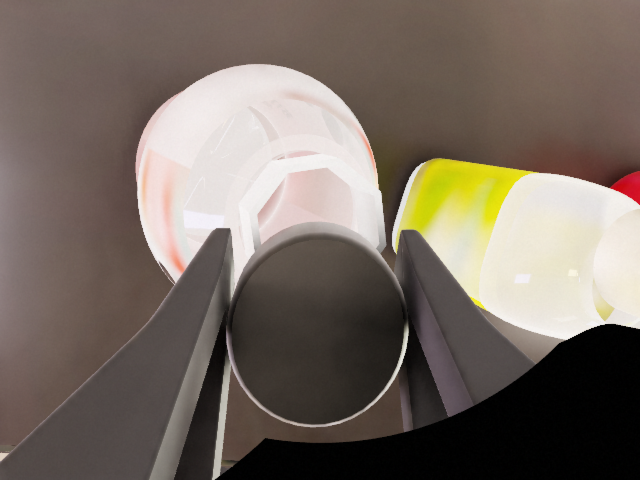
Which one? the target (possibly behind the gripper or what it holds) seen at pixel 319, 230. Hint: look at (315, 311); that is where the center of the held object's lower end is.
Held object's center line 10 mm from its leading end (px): (316, 325)
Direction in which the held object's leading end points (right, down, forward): [-0.04, -0.13, 0.99]
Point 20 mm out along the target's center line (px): (351, 250)
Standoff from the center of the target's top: 5.1 mm
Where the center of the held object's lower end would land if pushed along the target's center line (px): (308, 303)
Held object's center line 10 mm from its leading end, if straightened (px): (330, 327)
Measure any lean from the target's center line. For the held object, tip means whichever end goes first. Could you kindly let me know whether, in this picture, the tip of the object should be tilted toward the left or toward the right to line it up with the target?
The tip should be tilted toward the left.
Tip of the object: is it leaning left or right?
Right.
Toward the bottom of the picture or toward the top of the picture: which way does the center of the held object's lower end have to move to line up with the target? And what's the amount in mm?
Up, 14.1 mm
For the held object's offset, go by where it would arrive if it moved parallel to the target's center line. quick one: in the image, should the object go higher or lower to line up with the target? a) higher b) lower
a
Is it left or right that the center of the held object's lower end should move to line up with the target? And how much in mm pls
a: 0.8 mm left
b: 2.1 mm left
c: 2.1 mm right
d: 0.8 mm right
c
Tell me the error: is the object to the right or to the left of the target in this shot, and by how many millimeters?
To the left, 2.1 millimeters
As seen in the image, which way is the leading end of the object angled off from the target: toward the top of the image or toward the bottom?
bottom
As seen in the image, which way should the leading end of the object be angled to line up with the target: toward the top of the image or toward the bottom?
top
